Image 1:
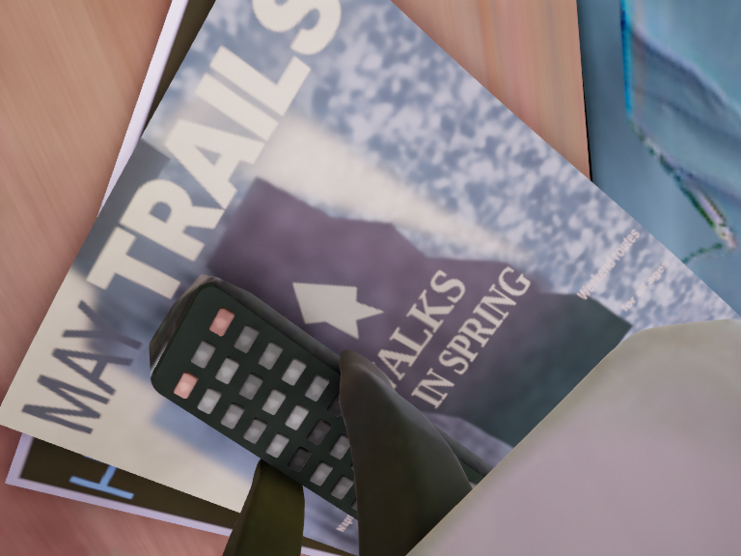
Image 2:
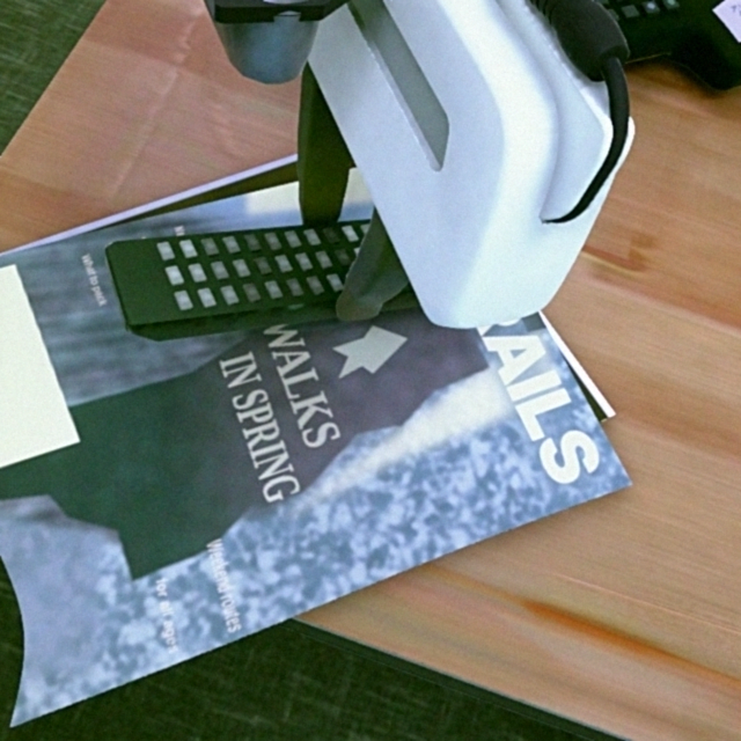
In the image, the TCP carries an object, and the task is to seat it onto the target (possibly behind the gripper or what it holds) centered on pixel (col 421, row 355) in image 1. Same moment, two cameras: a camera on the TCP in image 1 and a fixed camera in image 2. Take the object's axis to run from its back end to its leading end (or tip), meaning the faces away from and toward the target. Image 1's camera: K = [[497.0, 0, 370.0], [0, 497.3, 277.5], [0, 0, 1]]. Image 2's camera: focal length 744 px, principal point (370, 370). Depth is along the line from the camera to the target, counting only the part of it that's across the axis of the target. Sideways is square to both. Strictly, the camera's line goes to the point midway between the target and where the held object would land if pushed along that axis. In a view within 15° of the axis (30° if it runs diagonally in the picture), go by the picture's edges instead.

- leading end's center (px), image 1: (361, 429)
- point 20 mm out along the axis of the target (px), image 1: (437, 377)
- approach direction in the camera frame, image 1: [-0.24, -0.32, 0.92]
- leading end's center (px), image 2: (298, 287)
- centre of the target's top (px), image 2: (279, 380)
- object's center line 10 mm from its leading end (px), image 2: (302, 274)
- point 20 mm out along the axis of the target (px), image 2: (279, 364)
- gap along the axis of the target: 28.0 mm
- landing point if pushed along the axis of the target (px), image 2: (296, 314)
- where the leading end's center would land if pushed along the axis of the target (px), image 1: (347, 391)
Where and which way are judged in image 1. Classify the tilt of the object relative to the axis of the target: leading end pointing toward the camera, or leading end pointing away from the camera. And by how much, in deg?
8° away
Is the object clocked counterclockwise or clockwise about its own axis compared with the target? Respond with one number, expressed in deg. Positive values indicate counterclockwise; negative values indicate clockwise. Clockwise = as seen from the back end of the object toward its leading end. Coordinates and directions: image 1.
-2
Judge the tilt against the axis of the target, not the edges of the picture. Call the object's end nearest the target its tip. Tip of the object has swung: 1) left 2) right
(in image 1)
2
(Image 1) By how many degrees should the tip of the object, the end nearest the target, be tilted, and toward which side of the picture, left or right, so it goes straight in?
12° to the left
